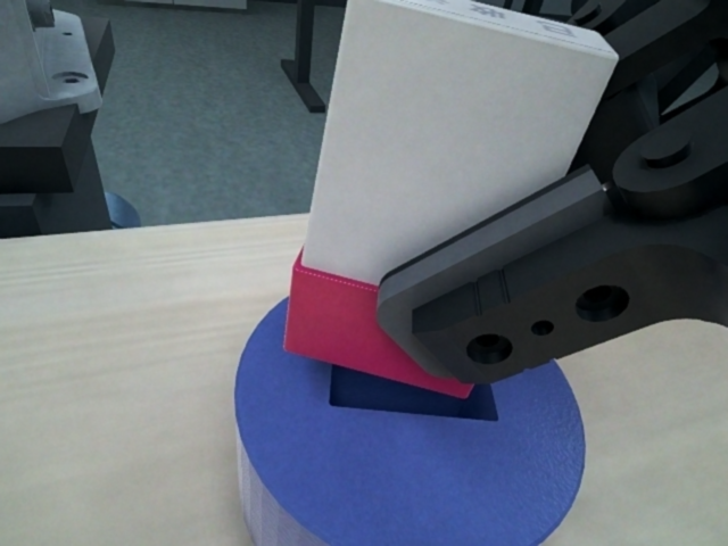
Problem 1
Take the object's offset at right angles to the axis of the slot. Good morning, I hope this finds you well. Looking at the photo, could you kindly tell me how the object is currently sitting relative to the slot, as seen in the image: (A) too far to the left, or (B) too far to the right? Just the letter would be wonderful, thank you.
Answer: A
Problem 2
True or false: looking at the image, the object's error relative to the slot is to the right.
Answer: False
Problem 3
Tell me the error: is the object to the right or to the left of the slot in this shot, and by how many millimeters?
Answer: To the left, 9.2 millimeters
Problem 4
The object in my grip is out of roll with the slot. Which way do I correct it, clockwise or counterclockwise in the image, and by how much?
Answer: Counterclockwise, by 10°.
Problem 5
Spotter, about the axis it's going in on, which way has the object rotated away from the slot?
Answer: Clockwise
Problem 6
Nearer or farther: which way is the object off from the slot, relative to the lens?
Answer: Nearer
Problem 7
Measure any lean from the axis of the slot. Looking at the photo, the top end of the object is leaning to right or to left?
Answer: right
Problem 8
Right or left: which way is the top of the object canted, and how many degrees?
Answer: Right, 2 degrees
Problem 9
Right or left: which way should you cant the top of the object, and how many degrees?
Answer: Left, 2 degrees
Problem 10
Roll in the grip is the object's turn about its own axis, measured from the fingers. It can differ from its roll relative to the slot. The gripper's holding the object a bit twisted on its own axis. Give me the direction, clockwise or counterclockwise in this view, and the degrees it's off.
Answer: Clockwise, 6°
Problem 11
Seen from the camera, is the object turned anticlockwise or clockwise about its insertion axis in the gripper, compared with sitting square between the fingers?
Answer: Clockwise
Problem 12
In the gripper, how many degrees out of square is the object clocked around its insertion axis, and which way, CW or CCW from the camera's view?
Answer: 6° CW
